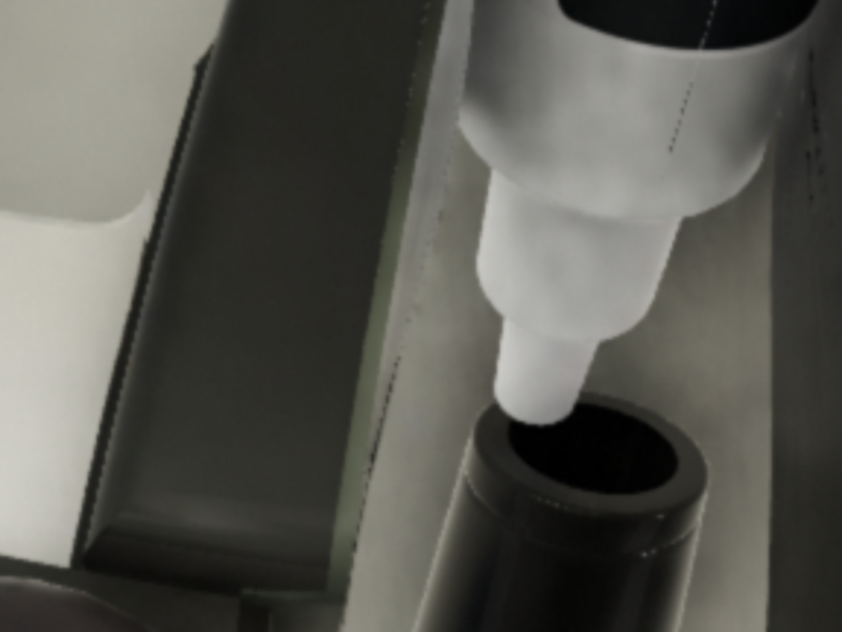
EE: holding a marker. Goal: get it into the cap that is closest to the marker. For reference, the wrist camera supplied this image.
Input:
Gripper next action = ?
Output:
Swing the marker's tail end 2 degrees left and 22 degrees farther from the camera, pivoting on its leading end. Shift the marker 4 mm right. Then push it straight in.
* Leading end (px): [532, 401]
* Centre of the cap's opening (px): [593, 446]
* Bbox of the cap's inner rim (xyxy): [508, 401, 676, 495]
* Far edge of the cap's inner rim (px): [600, 405]
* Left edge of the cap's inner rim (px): [508, 426]
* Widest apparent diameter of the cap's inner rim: 173 px
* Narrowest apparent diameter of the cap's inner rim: 85 px
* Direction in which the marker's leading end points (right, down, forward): [-0.19, 0.79, 0.58]
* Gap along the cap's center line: 1 mm
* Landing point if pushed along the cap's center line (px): [529, 418]
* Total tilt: 22 degrees
